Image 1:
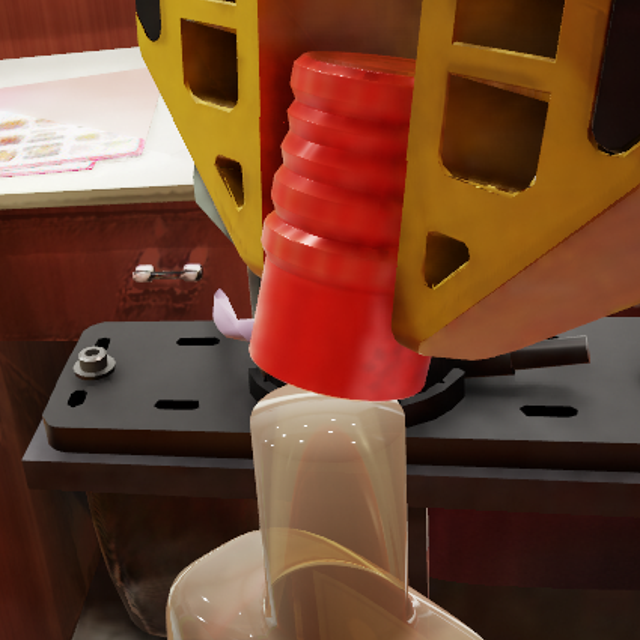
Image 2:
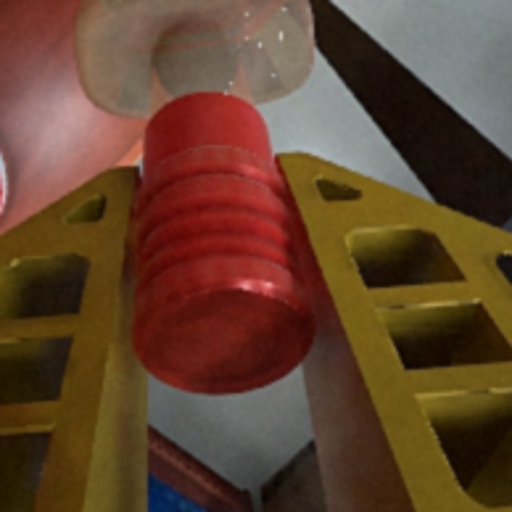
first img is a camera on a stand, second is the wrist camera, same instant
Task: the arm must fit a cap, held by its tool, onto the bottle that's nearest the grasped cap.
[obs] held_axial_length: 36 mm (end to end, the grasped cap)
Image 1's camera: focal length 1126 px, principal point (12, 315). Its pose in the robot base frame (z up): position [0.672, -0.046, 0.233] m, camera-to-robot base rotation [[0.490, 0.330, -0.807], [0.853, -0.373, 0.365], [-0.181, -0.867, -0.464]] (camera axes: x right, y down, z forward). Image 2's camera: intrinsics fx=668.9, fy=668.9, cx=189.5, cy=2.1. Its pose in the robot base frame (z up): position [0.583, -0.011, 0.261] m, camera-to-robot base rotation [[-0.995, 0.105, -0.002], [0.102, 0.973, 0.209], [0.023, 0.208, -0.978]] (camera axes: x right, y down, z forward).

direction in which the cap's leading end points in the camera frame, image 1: [-0.10, 0.94, 0.34]
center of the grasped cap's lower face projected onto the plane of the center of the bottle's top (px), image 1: (336, 411)
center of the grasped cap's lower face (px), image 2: (205, 139)
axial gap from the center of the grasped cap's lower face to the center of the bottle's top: 6 mm
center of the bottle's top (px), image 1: (325, 418)
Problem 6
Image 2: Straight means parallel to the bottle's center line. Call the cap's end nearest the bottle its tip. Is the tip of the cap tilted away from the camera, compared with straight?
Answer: No
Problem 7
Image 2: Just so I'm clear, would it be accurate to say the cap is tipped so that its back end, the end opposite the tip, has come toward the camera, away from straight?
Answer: No
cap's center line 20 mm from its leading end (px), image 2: (214, 235)
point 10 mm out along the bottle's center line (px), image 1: (321, 349)
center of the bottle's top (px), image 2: (202, 114)
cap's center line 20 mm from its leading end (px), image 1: (368, 209)
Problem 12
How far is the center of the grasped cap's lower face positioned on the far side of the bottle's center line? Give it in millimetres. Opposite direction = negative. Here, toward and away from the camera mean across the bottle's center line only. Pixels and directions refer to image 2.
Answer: 2
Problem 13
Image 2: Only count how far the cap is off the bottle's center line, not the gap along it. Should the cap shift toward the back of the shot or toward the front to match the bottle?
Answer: Toward the front
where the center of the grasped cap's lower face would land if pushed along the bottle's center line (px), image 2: (204, 124)
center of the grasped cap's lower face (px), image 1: (334, 368)
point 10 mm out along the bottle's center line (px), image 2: (205, 137)
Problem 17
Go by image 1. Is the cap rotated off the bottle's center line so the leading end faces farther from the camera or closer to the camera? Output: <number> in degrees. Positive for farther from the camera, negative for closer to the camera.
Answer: -12
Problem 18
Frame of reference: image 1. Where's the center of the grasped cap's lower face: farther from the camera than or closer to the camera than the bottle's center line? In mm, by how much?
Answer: 1 mm farther
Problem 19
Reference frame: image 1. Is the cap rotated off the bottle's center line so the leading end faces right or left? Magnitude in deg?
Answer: 14° left
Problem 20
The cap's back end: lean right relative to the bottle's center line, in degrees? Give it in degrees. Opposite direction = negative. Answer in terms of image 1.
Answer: 14
